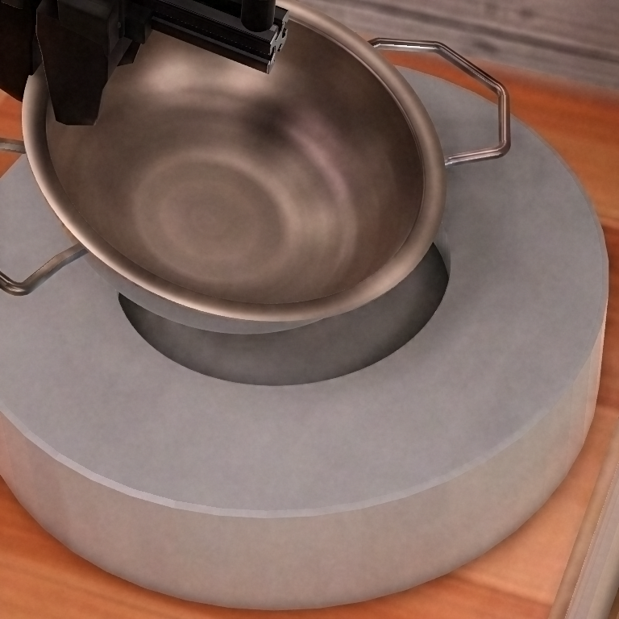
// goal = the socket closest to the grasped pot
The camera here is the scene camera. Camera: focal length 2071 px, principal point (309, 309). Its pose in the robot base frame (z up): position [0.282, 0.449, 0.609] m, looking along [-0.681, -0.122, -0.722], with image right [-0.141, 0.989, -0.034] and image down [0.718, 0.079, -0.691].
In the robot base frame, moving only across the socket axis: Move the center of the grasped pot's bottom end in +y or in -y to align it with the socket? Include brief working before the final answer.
Move right ≈ 15.9 mm, along [-0.22, 0.98, 0.00]
Move away from the camera ≈ -6.8 mm, along [-0.98, -0.22, 0.00]
y: 15.9 × 0.98 + -6.8 × -0.22 = 17.1 mm
Final answer: +y
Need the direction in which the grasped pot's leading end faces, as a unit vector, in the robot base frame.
[-0.09, -0.31, -0.95]
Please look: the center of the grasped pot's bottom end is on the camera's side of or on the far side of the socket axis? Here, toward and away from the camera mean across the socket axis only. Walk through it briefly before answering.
Leading end at (209, 222), socket at (281, 259)
Gap along the axis ≈ 6.9 mm
Pushed straight in, it lands at (211, 243)
Its miss has a component of 20.8 px away from the camera
Scale that way ≈ 3.04 px/mm
Offset = 20.8 / 3.04 = 6.8 mm
Final answer: Far side
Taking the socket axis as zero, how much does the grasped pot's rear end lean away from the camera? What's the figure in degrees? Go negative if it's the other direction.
-9
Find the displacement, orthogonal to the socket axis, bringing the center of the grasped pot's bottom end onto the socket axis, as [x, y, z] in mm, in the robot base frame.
[3.2, 17.0, 0.0]
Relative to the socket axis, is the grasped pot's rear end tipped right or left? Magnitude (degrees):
Right, 16°
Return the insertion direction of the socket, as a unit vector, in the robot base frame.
[0.00, 0.00, -1.00]
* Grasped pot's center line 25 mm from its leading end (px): (234, 153)
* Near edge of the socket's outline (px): (293, 385)
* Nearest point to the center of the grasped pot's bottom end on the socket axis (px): (280, 237)
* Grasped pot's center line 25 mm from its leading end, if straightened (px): (201, 140)
